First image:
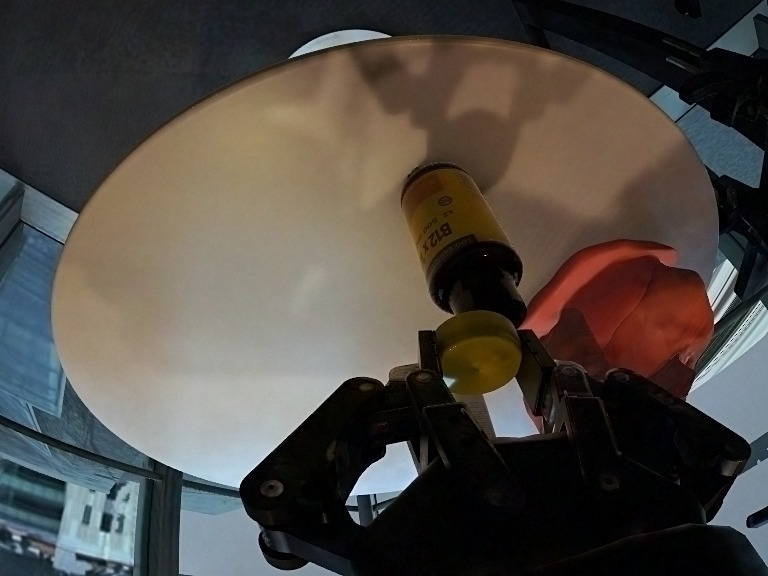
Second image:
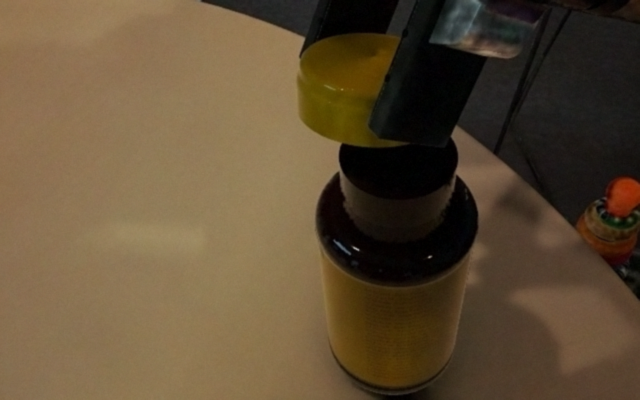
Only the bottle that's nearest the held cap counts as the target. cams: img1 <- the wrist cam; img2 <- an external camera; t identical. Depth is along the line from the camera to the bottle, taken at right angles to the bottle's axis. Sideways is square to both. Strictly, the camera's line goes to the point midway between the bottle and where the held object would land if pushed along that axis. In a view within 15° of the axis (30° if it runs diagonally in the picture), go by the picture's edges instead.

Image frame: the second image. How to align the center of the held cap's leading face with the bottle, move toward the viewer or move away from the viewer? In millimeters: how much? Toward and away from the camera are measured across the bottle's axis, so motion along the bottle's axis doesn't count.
toward, 10 mm
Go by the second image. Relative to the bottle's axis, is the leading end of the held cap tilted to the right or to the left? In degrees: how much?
left, 5°
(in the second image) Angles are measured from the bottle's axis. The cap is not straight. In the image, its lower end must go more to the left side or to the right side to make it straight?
right
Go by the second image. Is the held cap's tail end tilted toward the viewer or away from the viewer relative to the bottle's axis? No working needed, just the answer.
away
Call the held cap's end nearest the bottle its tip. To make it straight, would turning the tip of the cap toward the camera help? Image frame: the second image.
No
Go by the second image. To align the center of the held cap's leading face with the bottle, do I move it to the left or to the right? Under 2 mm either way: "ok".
right
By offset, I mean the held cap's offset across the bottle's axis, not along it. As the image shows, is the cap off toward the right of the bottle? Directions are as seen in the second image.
No
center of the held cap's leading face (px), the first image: (473, 344)
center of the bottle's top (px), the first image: (494, 322)
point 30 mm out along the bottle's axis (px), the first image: (516, 378)
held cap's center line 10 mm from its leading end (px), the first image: (477, 360)
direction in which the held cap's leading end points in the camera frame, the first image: [0.02, -0.60, 0.80]
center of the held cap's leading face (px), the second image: (368, 108)
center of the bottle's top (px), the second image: (398, 154)
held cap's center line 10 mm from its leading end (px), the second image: (371, 75)
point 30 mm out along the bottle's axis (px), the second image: (400, 67)
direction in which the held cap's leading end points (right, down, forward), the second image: [-0.04, 0.80, 0.60]
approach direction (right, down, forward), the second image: [0.07, 0.65, 0.76]
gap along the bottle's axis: 8 mm
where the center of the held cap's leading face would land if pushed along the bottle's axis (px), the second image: (368, 129)
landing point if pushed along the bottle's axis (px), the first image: (468, 330)
